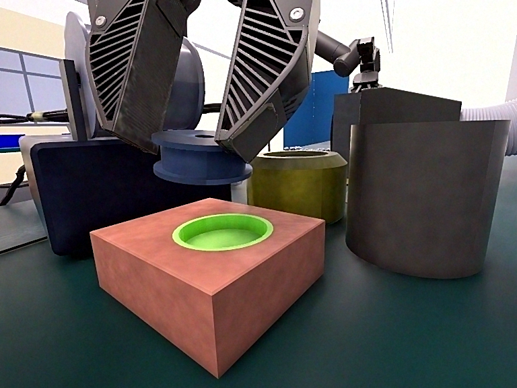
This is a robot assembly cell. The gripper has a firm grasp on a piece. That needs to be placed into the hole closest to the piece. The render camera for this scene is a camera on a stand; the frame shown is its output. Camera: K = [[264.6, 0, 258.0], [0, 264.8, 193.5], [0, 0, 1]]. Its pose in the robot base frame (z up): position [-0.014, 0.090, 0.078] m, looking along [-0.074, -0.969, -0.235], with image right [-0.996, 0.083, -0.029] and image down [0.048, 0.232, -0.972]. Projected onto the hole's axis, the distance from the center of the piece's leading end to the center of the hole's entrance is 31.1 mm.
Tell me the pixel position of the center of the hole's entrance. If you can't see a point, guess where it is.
(223, 228)
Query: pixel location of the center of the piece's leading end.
(204, 170)
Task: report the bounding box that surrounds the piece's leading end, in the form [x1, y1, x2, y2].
[154, 159, 252, 185]
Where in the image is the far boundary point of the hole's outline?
(222, 215)
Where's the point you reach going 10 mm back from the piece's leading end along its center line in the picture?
(204, 146)
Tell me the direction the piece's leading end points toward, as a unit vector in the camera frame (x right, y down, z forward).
[-0.07, 0.94, 0.34]
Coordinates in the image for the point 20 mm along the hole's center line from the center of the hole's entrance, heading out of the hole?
(221, 189)
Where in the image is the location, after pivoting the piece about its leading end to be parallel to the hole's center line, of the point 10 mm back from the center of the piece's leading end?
(202, 146)
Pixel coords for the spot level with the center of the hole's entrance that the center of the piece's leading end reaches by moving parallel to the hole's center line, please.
(210, 238)
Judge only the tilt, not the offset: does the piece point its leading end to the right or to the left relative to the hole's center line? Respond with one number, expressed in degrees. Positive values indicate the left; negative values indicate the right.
5
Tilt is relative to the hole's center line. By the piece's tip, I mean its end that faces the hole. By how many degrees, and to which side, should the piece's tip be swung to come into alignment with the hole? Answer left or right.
5 degrees, right
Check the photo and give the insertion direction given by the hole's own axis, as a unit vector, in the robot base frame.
[0.00, 0.00, -1.00]
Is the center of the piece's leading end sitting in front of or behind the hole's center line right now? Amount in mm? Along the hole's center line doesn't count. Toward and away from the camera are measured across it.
10.3 mm in front
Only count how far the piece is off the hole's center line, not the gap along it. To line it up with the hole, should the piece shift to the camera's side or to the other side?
the other side
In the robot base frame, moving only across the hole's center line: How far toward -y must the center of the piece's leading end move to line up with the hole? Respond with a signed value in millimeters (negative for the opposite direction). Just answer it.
10.8
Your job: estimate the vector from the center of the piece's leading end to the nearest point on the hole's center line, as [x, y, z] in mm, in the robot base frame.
[-5.8, -10.8, 0.0]
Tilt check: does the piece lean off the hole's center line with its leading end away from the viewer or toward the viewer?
away
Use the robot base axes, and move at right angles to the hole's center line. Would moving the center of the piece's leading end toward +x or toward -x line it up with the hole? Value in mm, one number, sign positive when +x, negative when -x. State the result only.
-5.8
